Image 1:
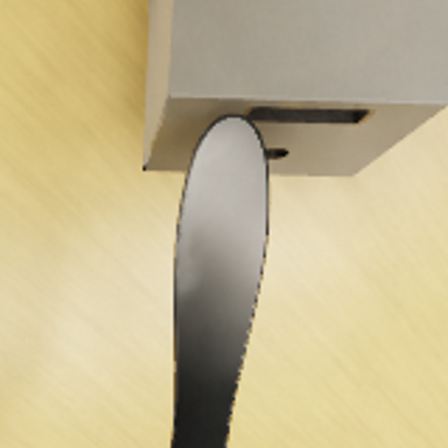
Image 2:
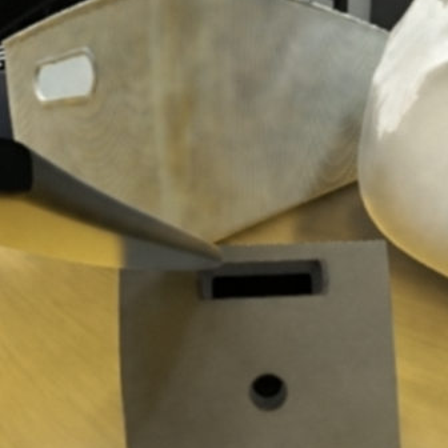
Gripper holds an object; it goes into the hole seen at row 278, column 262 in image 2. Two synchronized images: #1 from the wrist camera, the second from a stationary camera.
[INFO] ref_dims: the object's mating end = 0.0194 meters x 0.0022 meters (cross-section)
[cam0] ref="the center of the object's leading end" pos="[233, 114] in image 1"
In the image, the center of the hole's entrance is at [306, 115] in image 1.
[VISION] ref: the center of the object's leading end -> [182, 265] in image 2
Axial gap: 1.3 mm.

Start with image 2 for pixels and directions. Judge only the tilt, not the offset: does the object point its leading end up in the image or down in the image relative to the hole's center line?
up
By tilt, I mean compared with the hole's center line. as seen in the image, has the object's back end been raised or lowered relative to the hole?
it's been lowered.
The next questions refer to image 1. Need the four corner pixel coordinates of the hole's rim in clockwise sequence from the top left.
[252, 107], [372, 110], [357, 124], [243, 121]
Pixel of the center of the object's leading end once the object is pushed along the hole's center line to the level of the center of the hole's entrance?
[234, 107]
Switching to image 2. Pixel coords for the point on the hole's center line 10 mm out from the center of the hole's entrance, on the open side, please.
[262, 270]
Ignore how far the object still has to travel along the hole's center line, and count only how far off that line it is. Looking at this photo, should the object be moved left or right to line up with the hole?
It should be moved right.
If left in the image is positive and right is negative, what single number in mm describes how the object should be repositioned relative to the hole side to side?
-16 mm
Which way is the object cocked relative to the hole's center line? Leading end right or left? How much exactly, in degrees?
0°
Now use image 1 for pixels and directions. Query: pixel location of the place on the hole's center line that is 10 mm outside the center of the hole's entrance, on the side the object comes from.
[301, 168]
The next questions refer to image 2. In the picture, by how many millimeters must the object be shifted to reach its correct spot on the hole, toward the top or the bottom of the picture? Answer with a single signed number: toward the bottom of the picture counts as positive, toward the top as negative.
+2 mm
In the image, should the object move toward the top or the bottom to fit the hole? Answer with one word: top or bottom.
bottom
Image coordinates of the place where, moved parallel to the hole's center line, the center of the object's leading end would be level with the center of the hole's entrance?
[183, 266]
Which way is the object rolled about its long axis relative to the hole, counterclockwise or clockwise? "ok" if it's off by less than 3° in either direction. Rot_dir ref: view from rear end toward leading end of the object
ok
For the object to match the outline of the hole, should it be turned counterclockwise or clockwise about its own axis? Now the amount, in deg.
1° counterclockwise
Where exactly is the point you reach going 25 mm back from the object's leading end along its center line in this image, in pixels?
[150, 256]
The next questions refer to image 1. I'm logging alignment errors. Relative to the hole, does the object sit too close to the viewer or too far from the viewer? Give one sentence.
It sits too close to the viewer.
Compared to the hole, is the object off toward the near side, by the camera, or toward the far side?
Toward the near side, 7 mm.
